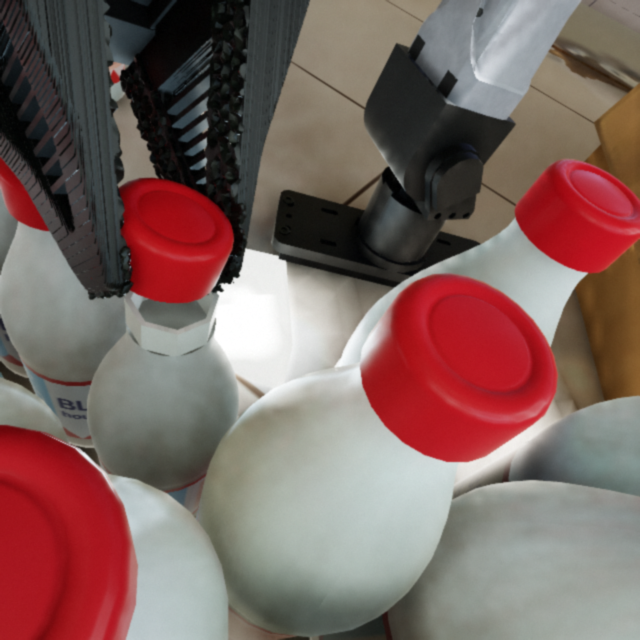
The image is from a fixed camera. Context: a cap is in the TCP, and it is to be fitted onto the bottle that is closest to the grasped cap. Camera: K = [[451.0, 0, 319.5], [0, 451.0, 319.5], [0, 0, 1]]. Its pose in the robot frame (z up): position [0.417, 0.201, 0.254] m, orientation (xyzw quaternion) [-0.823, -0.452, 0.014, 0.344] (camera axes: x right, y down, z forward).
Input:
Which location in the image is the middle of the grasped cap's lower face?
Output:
(161, 258)

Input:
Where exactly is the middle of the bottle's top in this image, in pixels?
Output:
(173, 297)

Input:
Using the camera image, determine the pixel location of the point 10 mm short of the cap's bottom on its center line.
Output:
(172, 229)

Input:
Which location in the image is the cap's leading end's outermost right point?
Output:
(217, 273)

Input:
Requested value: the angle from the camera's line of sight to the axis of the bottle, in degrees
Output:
38.2 degrees

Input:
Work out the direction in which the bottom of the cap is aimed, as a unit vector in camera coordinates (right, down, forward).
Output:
[-0.49, 0.63, 0.61]

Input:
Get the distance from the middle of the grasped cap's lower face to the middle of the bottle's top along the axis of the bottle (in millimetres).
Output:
10.8 mm

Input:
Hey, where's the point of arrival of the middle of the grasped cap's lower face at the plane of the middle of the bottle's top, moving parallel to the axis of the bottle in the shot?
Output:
(160, 286)

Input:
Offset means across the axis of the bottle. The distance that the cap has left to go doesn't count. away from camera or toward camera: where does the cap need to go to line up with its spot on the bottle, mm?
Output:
toward camera, 3.5 mm

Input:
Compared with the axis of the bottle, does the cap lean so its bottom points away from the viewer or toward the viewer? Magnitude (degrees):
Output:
Toward, 5.5 degrees

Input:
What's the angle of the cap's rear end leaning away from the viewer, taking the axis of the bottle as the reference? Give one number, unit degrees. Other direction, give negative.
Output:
5.5

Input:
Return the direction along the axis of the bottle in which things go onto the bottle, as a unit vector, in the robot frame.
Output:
[0.00, 0.00, -1.00]

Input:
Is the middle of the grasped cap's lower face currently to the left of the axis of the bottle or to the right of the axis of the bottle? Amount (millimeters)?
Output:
Left, 3.5 mm

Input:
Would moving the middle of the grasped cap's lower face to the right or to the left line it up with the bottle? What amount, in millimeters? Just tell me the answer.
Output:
Right, 3.5 mm

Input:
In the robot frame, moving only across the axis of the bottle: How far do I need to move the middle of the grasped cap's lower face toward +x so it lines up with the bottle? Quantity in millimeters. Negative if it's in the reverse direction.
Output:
4.7

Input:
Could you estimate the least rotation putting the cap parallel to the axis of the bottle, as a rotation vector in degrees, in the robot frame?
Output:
[14, -2, 0]

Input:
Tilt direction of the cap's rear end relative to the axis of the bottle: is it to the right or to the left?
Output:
Right

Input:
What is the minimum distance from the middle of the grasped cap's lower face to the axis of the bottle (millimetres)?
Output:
4.9 mm

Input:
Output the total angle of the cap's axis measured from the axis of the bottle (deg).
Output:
14.6 degrees
